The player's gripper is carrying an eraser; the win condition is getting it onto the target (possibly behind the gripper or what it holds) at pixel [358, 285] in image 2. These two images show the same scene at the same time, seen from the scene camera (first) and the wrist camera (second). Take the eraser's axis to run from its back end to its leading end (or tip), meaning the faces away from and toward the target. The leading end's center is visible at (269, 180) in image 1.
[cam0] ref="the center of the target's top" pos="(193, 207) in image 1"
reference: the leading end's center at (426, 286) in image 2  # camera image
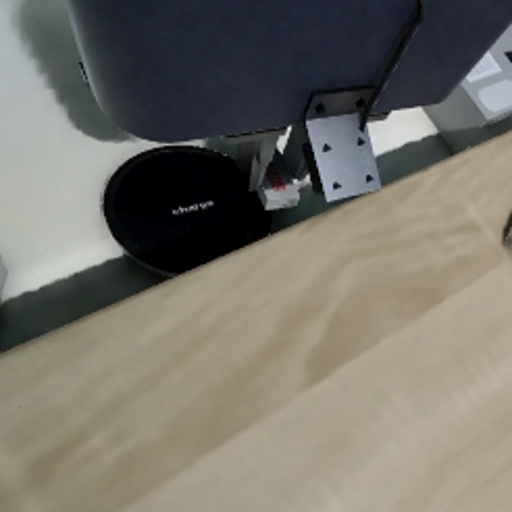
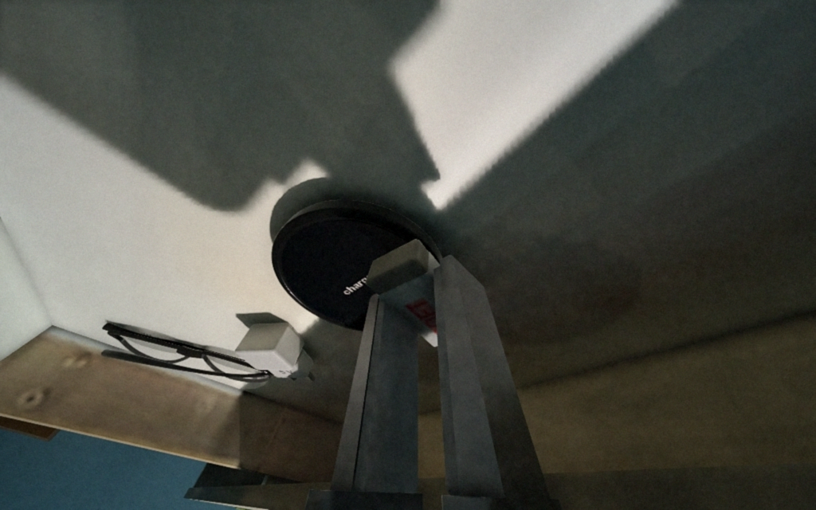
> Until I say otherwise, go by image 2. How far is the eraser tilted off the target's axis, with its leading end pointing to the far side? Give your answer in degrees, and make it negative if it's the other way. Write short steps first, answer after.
If it were straight, the eraser would be seen about 47° from end-on
It's seen about 44° from end-on
Its back end leans 47 - 44 = 3° to the near side, so its leading end points to the far side
So: 3
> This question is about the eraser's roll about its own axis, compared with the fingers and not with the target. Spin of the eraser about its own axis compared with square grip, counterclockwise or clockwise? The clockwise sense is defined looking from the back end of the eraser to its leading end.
clockwise
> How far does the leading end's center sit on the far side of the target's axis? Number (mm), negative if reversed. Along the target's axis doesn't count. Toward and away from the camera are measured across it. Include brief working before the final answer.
Image 2: leading end at (426, 286), target at (358, 285)
Image 1: leading end at (269, 180), target at (193, 207)
Let g be the gap along the axis, d the offset away from image 2's camera, and s the offset to the right in image 2
s ≈ 28.3 mm
In image 2 it looks -7.3 mm out along the axis: 0.77 g + 0.63 d - 0.09 s = -7.3
In image 1 it looks 18.1 mm out along the axis: 0.47 g - 0.73 d - 0.5 s = 18.1
Solving: g = 19.6 mm, d = -31.5 mm
So: -31.5
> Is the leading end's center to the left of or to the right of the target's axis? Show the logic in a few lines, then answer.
Leading end at (426, 286), target at (358, 285)
Gap along the axis ≈ 19.7 mm
Pushed straight on, it lands at (428, 252)
Its miss has a component of 60.2 px right
Scale that way ≈ 2.13 px/mm
Offset = 60.2 / 2.13 = 28.3 mm
So: right
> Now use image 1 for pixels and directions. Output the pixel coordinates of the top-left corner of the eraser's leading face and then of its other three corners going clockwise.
(240, 155), (273, 152), (297, 206), (264, 211)
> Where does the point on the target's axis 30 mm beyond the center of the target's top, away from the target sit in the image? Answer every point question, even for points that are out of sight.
(192, 181)
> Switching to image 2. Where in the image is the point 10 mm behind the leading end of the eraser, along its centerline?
(424, 306)
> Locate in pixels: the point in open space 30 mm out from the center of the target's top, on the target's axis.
(339, 338)
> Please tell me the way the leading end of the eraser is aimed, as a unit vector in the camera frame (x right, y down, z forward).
[0.10, -0.59, 0.80]
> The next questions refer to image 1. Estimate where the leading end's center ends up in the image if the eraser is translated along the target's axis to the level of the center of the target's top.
(266, 196)
